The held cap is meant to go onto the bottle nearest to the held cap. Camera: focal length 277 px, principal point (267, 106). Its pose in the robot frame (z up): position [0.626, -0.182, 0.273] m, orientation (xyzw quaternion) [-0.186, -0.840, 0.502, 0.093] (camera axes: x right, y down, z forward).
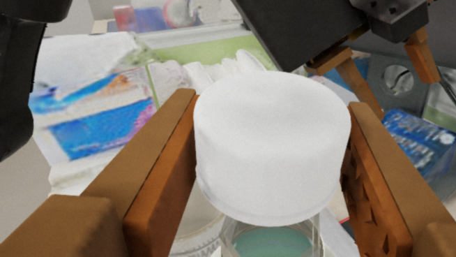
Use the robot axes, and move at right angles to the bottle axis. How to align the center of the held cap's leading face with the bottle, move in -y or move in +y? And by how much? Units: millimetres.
+y, 2 mm
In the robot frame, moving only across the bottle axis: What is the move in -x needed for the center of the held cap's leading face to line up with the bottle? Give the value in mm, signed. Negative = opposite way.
0
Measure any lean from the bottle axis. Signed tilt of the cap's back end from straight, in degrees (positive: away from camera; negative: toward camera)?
-5°
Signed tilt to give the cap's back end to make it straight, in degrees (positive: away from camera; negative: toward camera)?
+5°
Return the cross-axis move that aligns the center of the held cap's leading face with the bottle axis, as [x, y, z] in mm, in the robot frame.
[0.4, 1.6, 0.0]
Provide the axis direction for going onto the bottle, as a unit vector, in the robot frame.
[0.00, 0.00, -1.00]
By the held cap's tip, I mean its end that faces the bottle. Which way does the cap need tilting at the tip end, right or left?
Right
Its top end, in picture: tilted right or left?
right
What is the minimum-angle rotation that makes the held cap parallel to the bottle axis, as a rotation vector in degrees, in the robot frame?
[7, 3, 0]
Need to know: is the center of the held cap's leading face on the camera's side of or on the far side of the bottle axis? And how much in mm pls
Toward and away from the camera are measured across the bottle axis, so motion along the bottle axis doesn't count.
far side, 2 mm
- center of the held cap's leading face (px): (267, 164)
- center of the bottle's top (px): (270, 223)
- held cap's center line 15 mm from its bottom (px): (273, 107)
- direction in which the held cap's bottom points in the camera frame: [-0.07, 0.83, 0.55]
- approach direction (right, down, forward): [0.03, 0.88, 0.48]
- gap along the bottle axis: 17 mm
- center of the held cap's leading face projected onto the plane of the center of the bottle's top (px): (269, 218)
